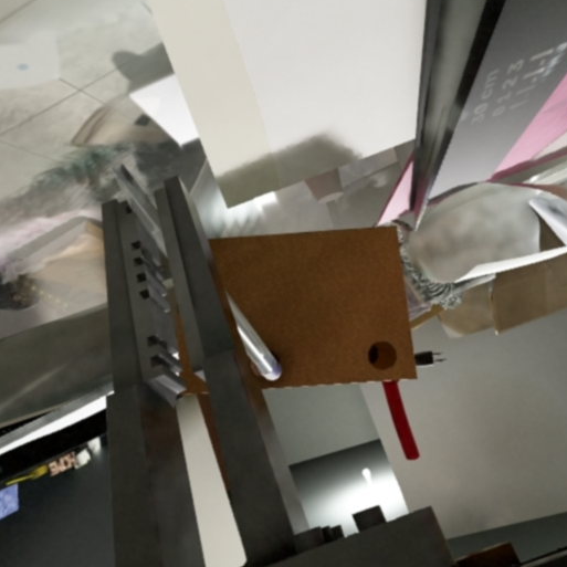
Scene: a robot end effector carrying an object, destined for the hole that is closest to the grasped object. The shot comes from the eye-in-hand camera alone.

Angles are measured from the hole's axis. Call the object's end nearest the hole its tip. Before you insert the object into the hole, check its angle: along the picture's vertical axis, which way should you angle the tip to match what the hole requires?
Up

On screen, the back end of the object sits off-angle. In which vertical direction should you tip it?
Down

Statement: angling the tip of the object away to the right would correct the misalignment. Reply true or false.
false

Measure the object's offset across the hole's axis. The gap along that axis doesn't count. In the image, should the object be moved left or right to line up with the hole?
Left

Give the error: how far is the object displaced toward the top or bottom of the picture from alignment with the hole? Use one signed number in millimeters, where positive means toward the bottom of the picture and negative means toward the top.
+3 mm
